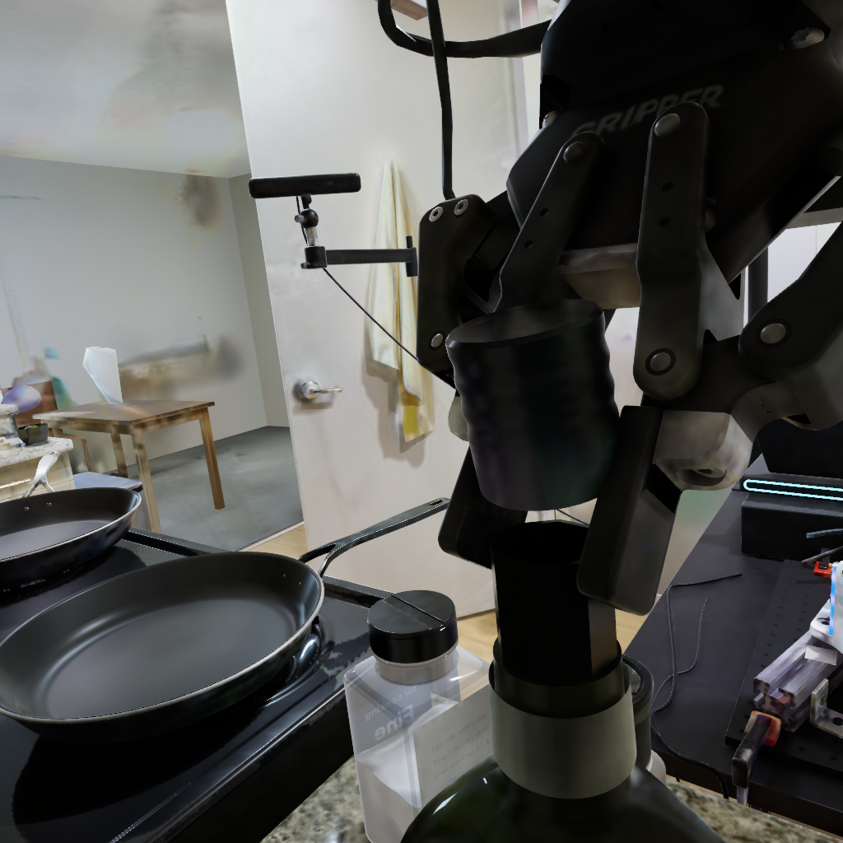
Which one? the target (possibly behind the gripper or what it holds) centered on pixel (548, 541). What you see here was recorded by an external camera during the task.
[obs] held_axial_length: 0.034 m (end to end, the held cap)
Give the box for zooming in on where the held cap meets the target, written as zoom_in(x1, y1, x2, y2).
zoom_in(330, 230, 760, 660)
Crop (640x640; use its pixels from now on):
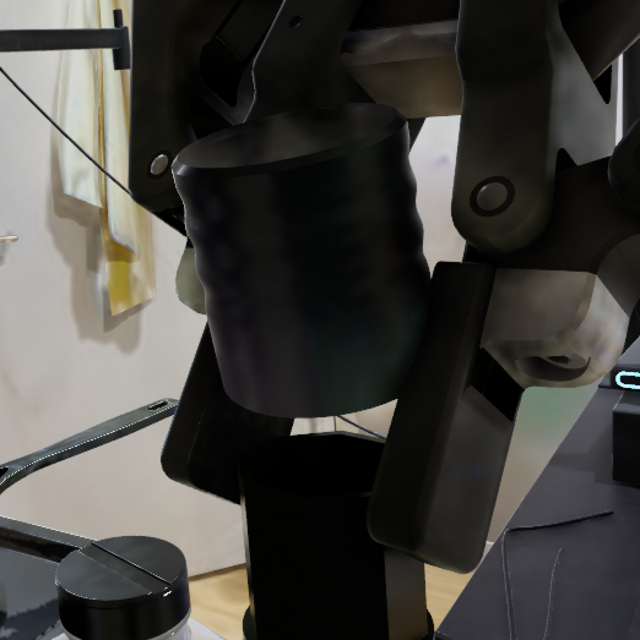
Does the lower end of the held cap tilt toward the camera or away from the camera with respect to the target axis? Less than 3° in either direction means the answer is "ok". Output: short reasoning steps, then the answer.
If it were straight, the held cap would be seen about 73° from end-on
It's seen about 64° from end-on
Its tail end leans 73 - 64 = 9° toward the camera, so its lower end points away from the camera
Final answer: Away
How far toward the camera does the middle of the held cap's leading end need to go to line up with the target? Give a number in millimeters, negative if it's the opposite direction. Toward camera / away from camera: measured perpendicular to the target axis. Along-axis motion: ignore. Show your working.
Lower end at (329, 363), target at (325, 463)
Gap along the axis ≈ 13.4 mm
Pushed straight on, it lands at (335, 451)
Its miss has a component of 11.9 px away from the camera
Scale that way ≈ 2.7 px/mm
Offset = 11.9 / 2.7 = 4.4 mm
Final answer: 4.4
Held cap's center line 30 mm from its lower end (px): (290, 162)
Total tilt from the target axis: 11°
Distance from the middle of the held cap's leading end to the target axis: 4.6 mm
